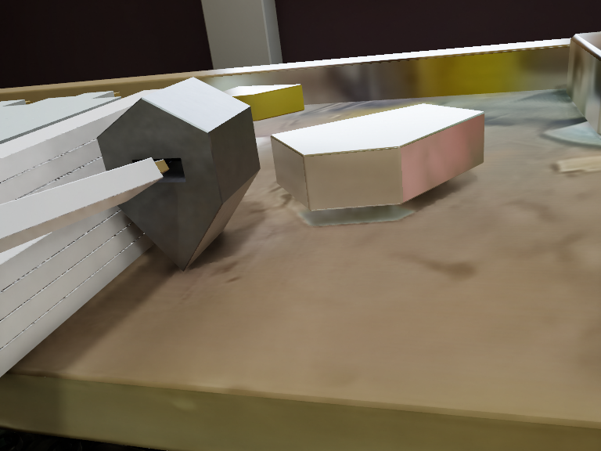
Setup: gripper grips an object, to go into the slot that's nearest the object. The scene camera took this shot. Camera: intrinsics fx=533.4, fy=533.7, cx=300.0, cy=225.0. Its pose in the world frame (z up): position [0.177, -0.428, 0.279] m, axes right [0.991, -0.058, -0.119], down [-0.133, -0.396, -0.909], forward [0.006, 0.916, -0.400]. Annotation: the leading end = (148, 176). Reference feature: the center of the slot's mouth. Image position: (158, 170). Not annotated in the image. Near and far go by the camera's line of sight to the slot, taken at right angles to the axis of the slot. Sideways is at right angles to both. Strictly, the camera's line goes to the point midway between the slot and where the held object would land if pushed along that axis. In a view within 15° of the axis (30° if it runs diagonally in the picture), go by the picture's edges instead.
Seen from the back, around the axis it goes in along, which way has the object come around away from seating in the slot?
Counterclockwise
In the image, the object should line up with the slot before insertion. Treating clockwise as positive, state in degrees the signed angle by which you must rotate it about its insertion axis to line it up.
+27°
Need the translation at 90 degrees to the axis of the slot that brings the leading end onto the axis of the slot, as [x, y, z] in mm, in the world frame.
[0.2, -0.1, -0.3]
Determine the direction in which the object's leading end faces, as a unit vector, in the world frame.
[0.37, 0.92, -0.13]
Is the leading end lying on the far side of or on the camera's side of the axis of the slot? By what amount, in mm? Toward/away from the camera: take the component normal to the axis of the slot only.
Far side, 0.1 mm
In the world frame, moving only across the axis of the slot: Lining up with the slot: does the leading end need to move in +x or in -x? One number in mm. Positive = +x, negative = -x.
0.2
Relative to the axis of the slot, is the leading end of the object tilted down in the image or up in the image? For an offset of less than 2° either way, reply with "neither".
Down
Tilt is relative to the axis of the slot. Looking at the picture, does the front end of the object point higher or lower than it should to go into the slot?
lower
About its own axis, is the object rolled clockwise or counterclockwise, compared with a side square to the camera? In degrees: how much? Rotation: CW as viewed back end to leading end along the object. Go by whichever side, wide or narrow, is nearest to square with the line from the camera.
Counterclockwise, 11°
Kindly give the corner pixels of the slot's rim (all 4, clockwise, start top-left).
(131, 159), (180, 157), (186, 182), (137, 183)
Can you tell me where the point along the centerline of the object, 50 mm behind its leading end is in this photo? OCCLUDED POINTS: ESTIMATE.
(61, 207)
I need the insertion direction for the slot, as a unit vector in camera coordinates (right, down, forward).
[0.28, -0.42, 0.86]
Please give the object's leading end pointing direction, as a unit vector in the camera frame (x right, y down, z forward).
[0.33, -0.29, 0.90]
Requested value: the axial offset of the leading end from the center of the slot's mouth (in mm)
8.2 mm
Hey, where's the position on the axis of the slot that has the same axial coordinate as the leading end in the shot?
(148, 177)
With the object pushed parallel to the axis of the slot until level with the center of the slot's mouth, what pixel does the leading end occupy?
(158, 170)
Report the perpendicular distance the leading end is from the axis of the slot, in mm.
0.4 mm
